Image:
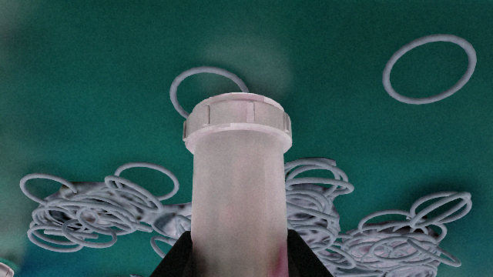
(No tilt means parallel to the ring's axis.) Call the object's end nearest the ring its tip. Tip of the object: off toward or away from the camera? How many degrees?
Toward, 18°
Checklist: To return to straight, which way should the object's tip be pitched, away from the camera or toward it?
The tip should be pitched 18° away from the camera.
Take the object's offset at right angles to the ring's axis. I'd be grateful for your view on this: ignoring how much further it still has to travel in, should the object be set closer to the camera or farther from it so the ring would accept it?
farther
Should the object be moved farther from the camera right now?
Yes
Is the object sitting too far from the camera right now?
No
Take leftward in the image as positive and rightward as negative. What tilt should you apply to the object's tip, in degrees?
-5°
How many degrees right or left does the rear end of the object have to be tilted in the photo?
5° left.
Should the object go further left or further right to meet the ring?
left
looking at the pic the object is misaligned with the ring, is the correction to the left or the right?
to the left
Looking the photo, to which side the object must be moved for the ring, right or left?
Left
